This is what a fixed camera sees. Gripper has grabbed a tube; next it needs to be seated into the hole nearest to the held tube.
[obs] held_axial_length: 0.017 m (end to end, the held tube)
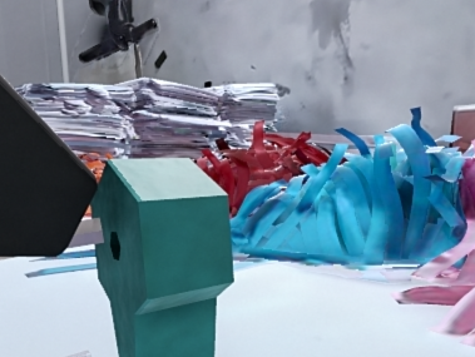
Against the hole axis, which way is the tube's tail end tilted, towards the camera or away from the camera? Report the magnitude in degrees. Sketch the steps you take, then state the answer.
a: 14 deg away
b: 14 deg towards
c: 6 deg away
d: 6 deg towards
If it were straight, the tube would be seen about 74° from end-on
It's seen about 88° from end-on
Its tail end leans 88 - 74 = 14° away from the camera, so its leading end points towards the camera
=> a
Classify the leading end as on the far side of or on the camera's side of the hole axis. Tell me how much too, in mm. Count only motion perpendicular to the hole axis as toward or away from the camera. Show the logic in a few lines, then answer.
Leading end at x=101, y=229, hole at x=115, y=245
Gap along the axis ≈ 2.3 mm
Pushed straight in, it lands at x=114, y=228
Its miss has a component of 1.8 px towards the camera
Scale that way ≈ 1.78 px/mm
Offset = 1.8 / 1.78 = 1.0 mm
=> 1.0 mm to the camera's side
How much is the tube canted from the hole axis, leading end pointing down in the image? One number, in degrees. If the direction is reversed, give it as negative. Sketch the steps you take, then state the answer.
Leading end at x=101, y=229
10 mm back along its center line: x=39, y=239
If it were straight, that would be at x=39, y=236
The difference has a component of 3.0 px down in the image
At about 6.05 px/mm, that's 3.0 / 6.05 = 0.5 mm
Its tail end leans asin(0.5 / 10) = 3° that way, so its leading end points up in the image
=> -3
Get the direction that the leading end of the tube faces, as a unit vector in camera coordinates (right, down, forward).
[0.92, -0.17, 0.36]
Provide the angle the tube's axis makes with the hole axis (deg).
15
